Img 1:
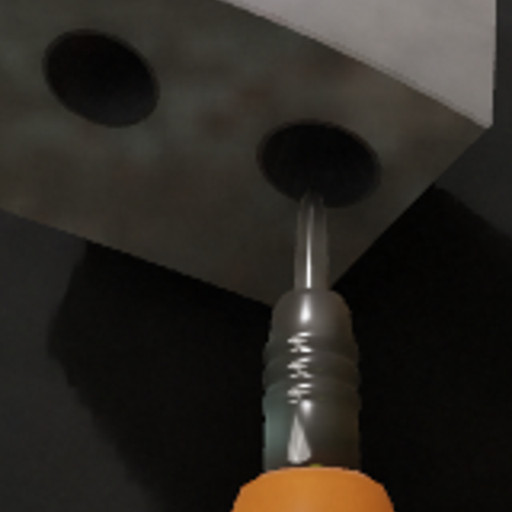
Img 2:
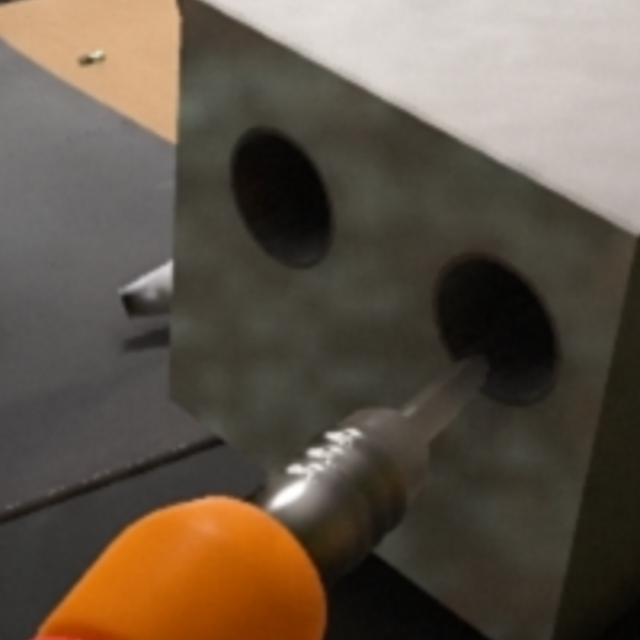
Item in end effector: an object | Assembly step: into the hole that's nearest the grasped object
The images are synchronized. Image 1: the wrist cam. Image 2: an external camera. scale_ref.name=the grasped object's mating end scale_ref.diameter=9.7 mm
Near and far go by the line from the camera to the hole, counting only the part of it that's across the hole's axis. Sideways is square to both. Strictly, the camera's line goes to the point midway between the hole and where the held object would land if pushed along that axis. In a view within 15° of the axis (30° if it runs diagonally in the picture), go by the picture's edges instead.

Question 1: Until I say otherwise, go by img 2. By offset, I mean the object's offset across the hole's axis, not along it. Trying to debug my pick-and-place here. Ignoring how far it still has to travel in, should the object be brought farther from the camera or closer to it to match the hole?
Closer
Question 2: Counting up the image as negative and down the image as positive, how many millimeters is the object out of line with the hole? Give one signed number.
+1.8 mm
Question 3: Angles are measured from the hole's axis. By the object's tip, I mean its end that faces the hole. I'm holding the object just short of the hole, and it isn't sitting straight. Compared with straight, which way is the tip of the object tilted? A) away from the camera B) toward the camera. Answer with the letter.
A
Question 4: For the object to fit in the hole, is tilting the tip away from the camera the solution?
No
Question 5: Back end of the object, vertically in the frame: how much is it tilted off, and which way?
7°, down
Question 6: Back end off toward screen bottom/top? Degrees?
Toward screen bottom, 7°
